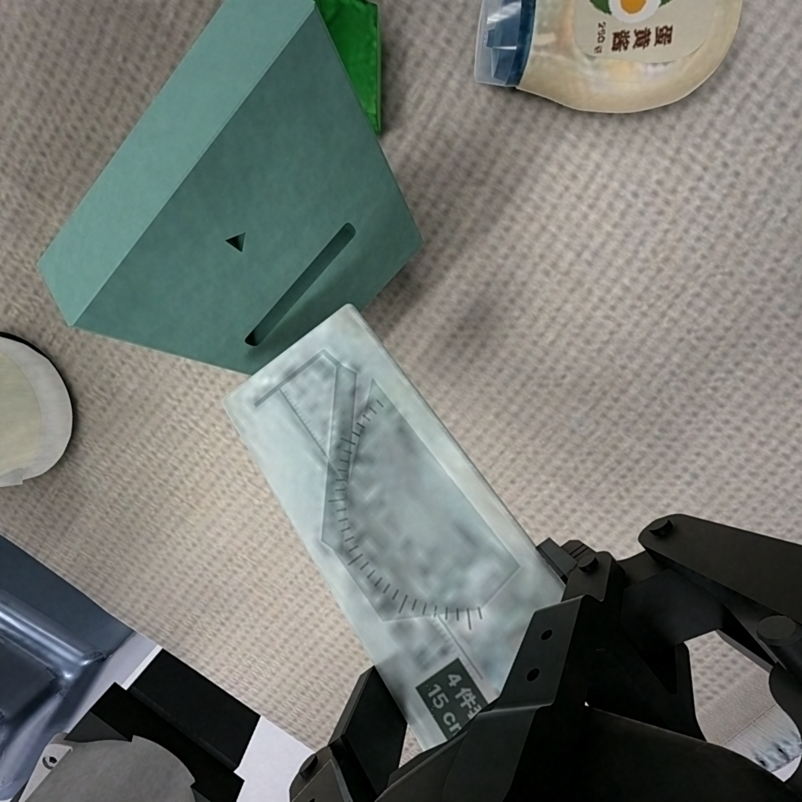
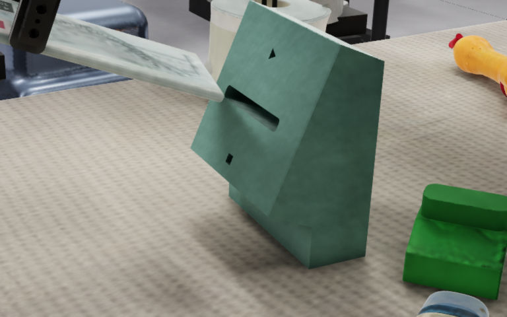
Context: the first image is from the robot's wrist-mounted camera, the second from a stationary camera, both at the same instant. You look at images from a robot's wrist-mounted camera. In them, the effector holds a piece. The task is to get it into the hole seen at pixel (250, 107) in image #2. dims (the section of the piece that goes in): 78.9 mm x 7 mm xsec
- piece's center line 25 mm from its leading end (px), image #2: [178, 68]
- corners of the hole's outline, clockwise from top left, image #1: [348, 219], [357, 232], [256, 347], [242, 342]
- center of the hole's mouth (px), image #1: [299, 287]
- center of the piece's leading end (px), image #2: [209, 77]
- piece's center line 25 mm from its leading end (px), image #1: [312, 392]
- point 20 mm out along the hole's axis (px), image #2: [227, 100]
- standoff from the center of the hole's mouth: 27.0 mm
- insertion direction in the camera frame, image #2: [0.81, 0.22, 0.55]

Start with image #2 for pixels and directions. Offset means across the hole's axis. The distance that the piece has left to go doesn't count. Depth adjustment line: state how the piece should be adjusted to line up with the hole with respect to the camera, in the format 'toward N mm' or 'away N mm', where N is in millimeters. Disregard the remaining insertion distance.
toward 23.3 mm

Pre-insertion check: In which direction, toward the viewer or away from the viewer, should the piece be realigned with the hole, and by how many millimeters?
Toward the viewer, 23.3 mm
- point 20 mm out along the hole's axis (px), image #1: [321, 311]
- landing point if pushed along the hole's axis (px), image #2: [239, 87]
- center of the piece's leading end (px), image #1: [286, 352]

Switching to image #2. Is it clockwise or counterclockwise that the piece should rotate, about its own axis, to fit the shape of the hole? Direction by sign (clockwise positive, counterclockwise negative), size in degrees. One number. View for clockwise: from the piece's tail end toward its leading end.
-8.2

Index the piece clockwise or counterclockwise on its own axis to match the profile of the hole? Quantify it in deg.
8.2 degrees counterclockwise

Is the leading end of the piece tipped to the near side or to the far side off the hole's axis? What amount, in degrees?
6.8 degrees to the near side
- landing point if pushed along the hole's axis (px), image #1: [257, 317]

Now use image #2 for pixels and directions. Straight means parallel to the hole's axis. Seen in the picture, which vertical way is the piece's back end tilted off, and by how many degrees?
Down, 1.7°

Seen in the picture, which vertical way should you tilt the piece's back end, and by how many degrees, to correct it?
Up, 1.7°
